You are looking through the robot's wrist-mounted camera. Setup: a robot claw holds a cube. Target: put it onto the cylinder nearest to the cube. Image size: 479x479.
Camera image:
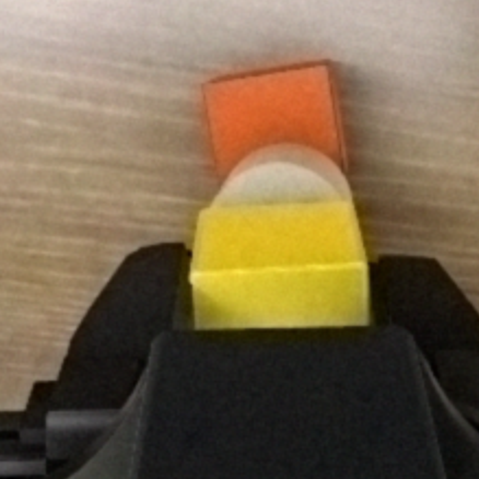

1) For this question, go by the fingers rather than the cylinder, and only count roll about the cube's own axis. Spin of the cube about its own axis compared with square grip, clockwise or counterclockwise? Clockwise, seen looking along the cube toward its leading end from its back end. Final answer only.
counterclockwise
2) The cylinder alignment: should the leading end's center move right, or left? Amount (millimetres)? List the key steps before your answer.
Leading end at (280, 273), cylinder at (278, 237)
Gap along the axis ≈ 4.1 mm
Pushed straight on, it lands at (281, 267)
Its miss has a component of 3.0 px right
Scale that way ≈ 5.03 px/mm
Offset = 3.0 / 5.03 = 0.6 mm
Answer: left, 0.6 mm
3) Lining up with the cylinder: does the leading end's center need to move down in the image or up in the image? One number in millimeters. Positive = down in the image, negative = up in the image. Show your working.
Leading end at (280, 273), cylinder at (278, 237)
Gap along the axis ≈ 4.1 mm
Pushed straight on, it lands at (281, 267)
Its miss has a component of 30.8 px down in the image
Scale that way ≈ 4.9 px/mm
Offset = 30.8 / 4.9 = 6.3 mm
Answer: -6.3
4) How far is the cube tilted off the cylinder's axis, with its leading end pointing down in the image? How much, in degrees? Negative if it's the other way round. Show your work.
Leading end at (280, 273)
20 mm back along its center line: (281, 321)
If it were straight, that would be at (272, 303)
The difference has a component of 18.7 px down in the image
At about 5.49 px/mm, that's 18.7 / 5.49 = 3.4 mm
Its back end leans asin(3.4 / 20) = 10° that way, so its leading end points up in the image
Answer: -10
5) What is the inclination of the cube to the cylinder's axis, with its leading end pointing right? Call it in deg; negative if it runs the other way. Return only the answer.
-4
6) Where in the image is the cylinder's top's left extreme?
(203, 236)
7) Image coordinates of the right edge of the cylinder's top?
(354, 238)
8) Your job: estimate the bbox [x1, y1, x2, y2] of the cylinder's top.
[204, 163, 353, 309]
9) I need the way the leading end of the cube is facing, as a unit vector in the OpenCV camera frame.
[-0.01, -0.35, 0.94]
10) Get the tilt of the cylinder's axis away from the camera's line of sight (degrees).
13°
